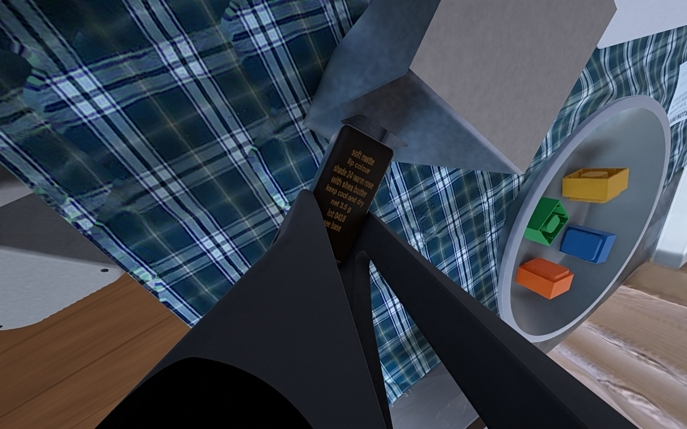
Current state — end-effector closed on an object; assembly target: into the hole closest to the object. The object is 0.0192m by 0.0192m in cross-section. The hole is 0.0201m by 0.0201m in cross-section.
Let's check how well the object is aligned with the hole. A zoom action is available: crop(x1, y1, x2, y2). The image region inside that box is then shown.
crop(280, 60, 460, 240)
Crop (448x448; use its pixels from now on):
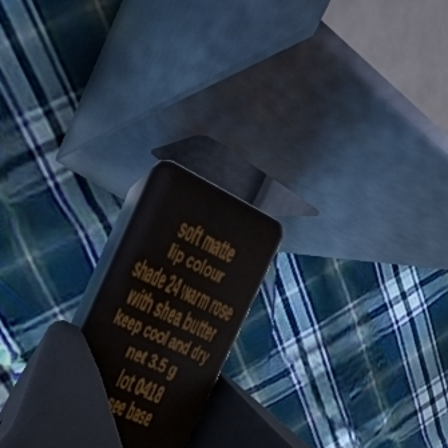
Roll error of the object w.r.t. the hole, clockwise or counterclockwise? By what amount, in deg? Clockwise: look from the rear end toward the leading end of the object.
counterclockwise, 10 degrees
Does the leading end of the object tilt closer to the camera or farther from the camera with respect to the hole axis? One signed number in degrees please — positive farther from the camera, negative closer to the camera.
1
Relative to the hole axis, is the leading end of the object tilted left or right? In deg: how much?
left, 1 degree
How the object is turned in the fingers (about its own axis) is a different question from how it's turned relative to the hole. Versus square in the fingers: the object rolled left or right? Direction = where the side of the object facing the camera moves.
left
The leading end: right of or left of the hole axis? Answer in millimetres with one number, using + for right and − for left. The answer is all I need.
-2
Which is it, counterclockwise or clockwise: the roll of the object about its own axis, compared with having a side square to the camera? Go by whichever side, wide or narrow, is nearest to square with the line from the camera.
clockwise
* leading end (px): (207, 199)
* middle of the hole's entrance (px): (231, 181)
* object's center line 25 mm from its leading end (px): (133, 362)
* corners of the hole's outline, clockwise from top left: (145, 151), (205, 132), (327, 216), (248, 216)
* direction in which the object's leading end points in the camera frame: [0.42, -0.91, -0.09]
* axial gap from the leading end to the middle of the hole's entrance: 4 mm
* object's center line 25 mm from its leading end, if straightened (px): (131, 361)
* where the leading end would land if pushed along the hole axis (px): (218, 174)
